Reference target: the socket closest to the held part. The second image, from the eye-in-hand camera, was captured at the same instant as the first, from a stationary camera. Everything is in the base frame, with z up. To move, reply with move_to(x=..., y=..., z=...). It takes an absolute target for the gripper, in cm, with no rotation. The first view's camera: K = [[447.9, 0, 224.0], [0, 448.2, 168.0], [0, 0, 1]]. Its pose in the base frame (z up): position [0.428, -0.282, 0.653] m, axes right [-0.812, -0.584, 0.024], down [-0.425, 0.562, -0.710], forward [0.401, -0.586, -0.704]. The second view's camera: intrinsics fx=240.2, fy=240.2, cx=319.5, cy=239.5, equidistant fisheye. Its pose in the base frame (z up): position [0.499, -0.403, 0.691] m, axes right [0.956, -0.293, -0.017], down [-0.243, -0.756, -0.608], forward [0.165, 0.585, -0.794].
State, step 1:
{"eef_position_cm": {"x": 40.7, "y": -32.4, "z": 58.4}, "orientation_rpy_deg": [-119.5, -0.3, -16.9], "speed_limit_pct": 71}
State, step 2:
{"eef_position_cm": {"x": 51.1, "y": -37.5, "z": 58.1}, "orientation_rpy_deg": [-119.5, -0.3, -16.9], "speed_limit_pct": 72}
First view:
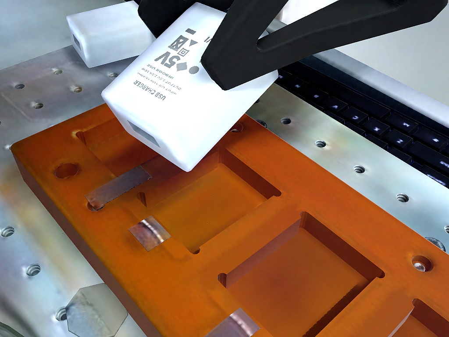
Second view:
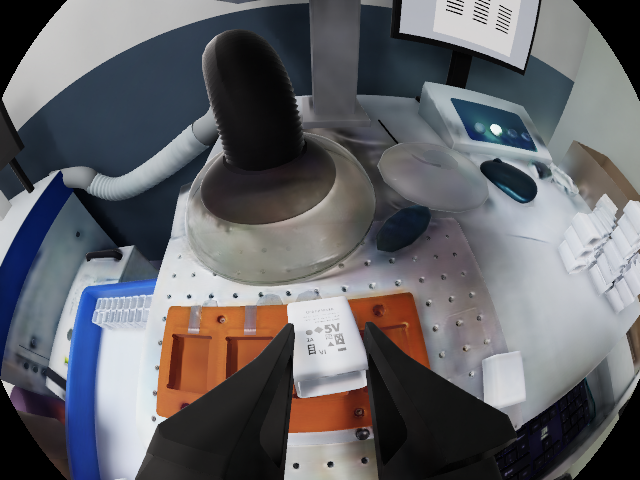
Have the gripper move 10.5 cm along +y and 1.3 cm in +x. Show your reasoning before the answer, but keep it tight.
Now at {"x": 51.1, "y": -37.5, "z": 58.1}
Move by {"x": 1.3, "y": 10.5, "z": 0.0}
x: 51.1 + 1.3 = 52.4
y: -37.5 + 10.5 = -27.0
z: 58.1 + 0.0 = 58.1
=> move_to(x=52.4, y=-27.0, z=58.1)
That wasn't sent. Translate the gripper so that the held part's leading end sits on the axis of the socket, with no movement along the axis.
move_to(x=50.6, y=-37.4, z=58.1)
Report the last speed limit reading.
72%
